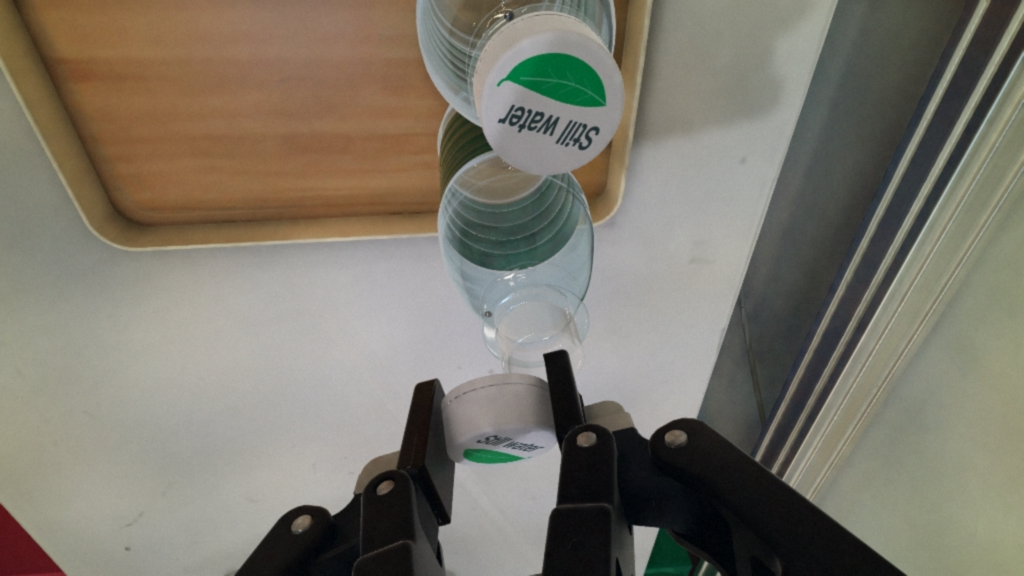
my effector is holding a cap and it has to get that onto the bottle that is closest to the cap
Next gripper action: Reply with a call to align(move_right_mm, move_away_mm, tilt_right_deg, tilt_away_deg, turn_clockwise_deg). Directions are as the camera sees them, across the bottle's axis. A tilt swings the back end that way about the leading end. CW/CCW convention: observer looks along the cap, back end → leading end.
align(15.4, -4.7, 0, -18, 0)

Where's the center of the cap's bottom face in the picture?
[496, 398]

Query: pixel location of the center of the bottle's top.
[543, 363]

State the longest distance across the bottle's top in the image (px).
85 px

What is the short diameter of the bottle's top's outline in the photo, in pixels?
60 px

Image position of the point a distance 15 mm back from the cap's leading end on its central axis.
[503, 447]

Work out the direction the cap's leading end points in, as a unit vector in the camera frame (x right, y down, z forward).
[-0.15, -0.81, 0.56]

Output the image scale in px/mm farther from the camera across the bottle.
2.4

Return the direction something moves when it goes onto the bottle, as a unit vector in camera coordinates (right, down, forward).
[-0.11, -0.60, 0.79]

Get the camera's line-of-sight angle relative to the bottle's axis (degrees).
46°

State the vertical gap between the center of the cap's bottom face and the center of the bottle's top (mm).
7 mm

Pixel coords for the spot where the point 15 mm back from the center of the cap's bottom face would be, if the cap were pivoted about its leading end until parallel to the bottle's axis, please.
[501, 439]

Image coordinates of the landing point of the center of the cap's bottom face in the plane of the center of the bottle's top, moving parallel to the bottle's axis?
[495, 382]
